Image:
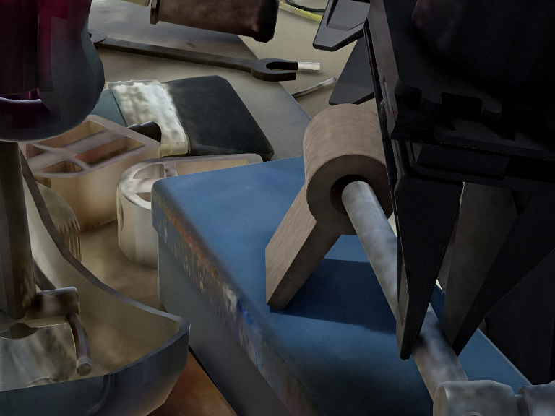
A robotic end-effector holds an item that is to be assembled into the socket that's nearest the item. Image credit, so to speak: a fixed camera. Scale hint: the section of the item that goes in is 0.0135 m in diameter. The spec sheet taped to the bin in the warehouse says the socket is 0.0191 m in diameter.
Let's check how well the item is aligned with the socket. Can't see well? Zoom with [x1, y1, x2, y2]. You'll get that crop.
[300, 130, 420, 250]
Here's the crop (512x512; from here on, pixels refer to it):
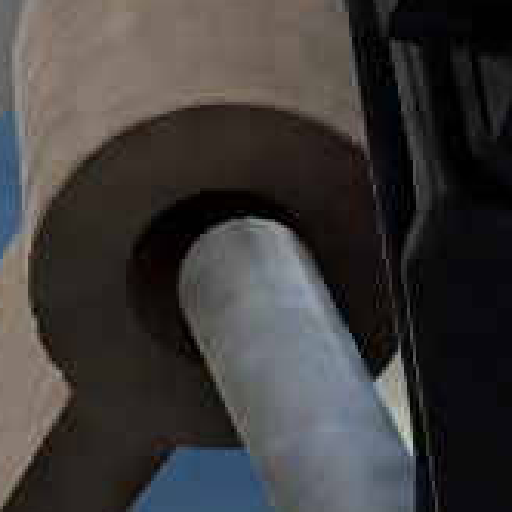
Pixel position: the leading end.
(244, 279)
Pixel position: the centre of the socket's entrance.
(223, 278)
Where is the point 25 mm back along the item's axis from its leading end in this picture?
(288, 370)
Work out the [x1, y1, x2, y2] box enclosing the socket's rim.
[126, 190, 320, 364]
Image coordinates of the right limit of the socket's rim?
(321, 266)
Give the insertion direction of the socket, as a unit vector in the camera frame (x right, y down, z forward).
[-0.02, -0.45, 0.89]
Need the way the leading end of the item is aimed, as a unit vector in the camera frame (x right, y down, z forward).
[-0.13, -0.35, 0.93]
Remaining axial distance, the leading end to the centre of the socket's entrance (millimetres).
5 mm
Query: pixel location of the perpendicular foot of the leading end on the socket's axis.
(226, 299)
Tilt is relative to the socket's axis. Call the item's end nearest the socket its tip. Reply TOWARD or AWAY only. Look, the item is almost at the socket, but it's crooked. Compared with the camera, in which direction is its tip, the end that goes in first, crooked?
AWAY
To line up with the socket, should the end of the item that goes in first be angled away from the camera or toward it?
toward
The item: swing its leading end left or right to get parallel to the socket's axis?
Right
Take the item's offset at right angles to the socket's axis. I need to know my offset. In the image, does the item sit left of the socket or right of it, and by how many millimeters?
Right of it, 2 mm
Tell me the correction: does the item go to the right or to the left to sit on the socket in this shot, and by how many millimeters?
To the left, 2 millimeters
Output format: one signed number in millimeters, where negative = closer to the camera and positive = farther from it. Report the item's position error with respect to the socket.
-2
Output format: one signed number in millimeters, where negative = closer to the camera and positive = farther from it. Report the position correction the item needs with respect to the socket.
2
